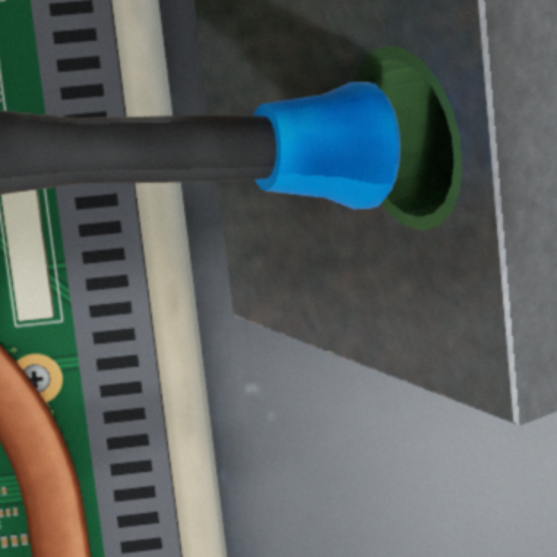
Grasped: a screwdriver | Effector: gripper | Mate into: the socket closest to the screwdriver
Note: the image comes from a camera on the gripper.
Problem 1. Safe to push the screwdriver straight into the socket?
No. Swing the screwdriver's back end 12° toward the bottom of the picture and 8° to the near side, pivoting on its leading end. Shift the screwdriver 1.6 mm to the far side. Then guide it straight in.
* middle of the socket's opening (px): (404, 138)
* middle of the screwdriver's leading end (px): (377, 145)
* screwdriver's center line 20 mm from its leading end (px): (207, 148)
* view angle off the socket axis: 56°
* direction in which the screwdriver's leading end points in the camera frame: [0.85, -0.04, 0.53]
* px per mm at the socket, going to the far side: 4.8
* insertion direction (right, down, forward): [0.74, -0.23, 0.64]
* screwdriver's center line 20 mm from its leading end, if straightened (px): (223, 183)
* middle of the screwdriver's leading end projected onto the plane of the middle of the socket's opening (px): (412, 136)
